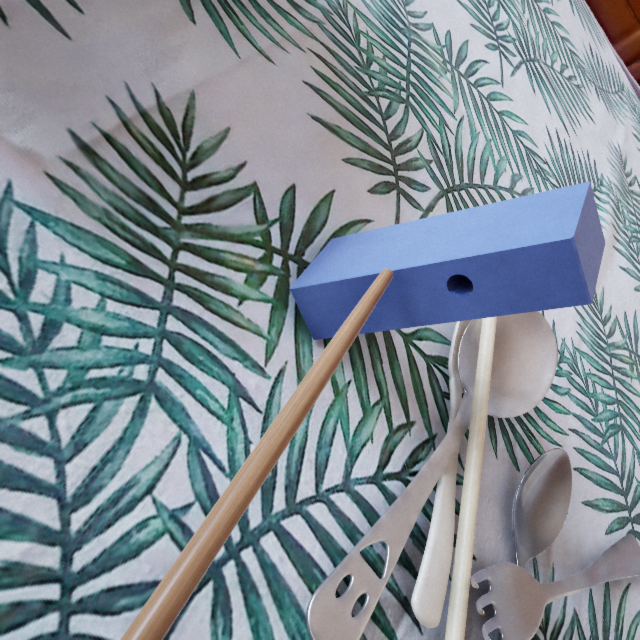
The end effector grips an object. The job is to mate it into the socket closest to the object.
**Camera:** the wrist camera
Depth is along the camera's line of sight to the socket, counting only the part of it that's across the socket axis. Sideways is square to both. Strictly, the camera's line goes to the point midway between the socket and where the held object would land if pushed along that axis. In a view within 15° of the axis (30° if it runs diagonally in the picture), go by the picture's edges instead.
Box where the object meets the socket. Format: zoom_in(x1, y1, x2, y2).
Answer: zoom_in(310, 140, 540, 370)
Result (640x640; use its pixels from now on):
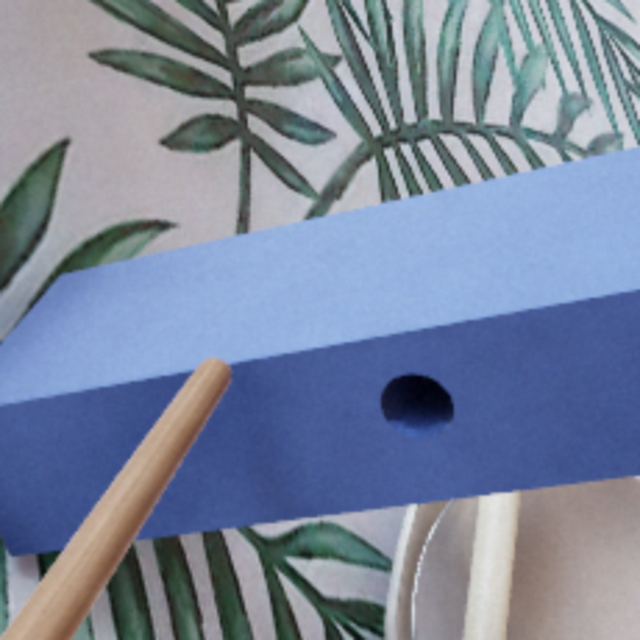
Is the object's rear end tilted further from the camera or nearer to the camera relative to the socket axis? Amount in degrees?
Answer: 1.7 degrees further
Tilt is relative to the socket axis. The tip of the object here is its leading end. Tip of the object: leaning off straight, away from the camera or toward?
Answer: Toward
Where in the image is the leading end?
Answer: [218, 368]
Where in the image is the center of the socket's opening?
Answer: [416, 406]
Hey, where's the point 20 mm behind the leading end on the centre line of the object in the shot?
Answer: [144, 477]
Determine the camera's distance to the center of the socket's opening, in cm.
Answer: 19.7 cm
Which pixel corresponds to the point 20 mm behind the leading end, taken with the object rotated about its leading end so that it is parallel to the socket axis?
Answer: [147, 473]
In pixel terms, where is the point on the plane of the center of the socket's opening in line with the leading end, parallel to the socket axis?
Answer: [230, 350]
